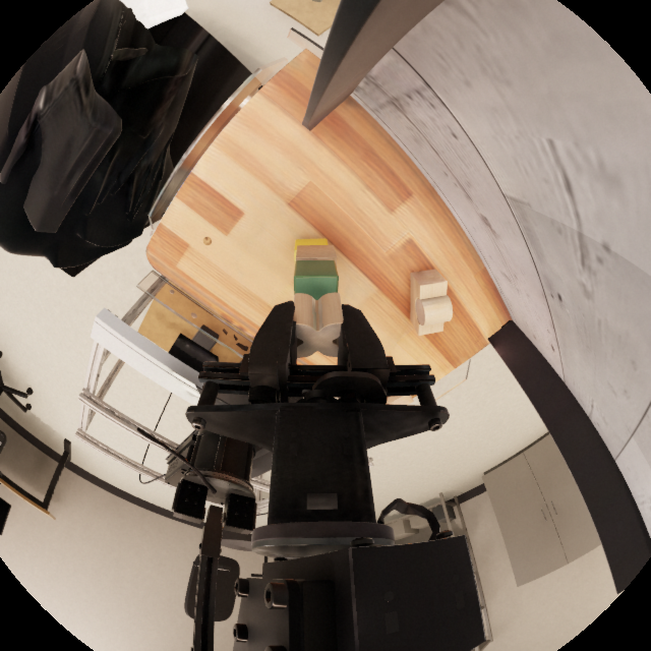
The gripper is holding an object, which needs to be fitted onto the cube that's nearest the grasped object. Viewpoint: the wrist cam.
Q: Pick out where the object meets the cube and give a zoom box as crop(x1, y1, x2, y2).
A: crop(240, 200, 390, 350)
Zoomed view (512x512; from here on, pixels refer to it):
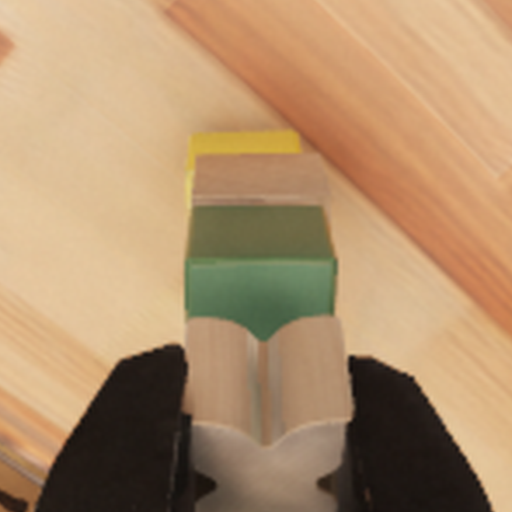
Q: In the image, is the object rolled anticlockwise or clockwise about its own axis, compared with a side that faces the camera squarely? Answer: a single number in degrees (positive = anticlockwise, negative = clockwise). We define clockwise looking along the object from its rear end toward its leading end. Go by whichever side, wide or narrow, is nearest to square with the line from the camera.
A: -1
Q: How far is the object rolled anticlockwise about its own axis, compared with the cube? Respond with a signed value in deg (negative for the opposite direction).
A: 1
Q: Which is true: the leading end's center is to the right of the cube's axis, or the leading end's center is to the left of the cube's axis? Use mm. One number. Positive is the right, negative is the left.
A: -0.1
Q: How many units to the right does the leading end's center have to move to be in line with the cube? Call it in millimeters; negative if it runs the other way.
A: 0.1
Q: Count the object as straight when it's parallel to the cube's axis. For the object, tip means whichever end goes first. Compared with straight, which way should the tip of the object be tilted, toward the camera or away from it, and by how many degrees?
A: Away from the camera, 8°
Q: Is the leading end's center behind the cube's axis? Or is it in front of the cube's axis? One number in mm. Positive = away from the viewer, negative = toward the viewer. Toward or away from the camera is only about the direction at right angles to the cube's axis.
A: -7.2
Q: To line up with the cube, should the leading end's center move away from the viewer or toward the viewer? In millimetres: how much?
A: 7.2 mm away
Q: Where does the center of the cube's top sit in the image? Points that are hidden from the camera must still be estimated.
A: [260, 328]
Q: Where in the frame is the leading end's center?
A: [262, 375]
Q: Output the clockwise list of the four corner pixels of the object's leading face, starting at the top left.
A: [181, 316], [342, 313], [335, 428], [190, 431]
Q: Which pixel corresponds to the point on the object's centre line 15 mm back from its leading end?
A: [264, 439]
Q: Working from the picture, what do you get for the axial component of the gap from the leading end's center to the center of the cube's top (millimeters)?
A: 28.4
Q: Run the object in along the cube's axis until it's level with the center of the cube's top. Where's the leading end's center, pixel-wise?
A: [257, 294]
